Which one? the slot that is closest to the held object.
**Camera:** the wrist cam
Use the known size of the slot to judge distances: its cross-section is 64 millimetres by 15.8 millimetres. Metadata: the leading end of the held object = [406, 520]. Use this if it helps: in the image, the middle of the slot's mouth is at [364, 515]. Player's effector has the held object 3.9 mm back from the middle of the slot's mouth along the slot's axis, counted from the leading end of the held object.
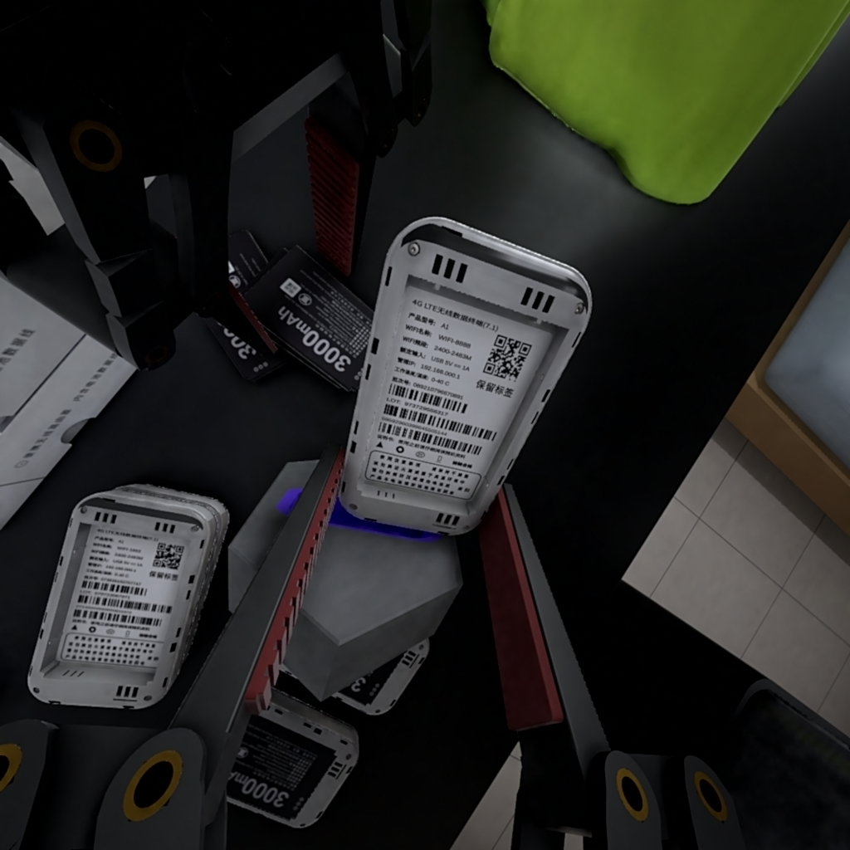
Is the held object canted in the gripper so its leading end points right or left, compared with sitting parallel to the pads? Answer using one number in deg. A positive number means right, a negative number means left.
1
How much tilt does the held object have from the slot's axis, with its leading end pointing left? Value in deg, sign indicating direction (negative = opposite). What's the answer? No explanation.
0
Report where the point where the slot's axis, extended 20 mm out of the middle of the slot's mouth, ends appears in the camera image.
[374, 481]
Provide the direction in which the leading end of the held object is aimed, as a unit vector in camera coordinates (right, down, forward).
[-0.29, 0.86, 0.43]
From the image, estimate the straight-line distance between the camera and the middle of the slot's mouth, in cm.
13.4 cm
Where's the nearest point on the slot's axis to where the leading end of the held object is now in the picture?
[366, 508]
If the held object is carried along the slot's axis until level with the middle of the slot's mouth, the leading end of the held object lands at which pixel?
[404, 526]
